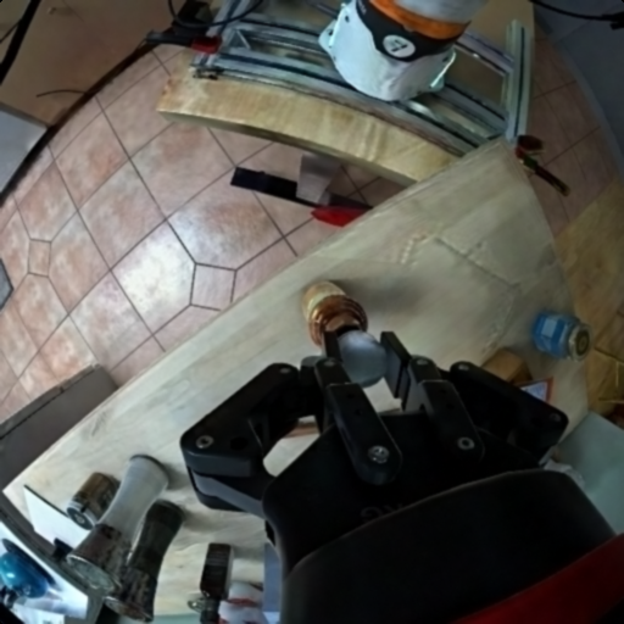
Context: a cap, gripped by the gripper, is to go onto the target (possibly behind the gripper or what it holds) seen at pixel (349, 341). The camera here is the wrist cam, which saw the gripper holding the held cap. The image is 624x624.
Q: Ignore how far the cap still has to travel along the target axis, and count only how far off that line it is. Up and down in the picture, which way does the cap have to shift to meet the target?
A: Up
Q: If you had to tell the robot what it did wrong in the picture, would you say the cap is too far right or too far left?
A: I'd say it's too far right.
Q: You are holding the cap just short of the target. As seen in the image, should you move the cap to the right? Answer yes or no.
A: No
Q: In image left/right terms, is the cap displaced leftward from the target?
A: No
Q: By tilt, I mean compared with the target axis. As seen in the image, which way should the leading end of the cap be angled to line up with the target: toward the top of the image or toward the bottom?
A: top
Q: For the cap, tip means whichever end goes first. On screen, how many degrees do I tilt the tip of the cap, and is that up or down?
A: 6°, up
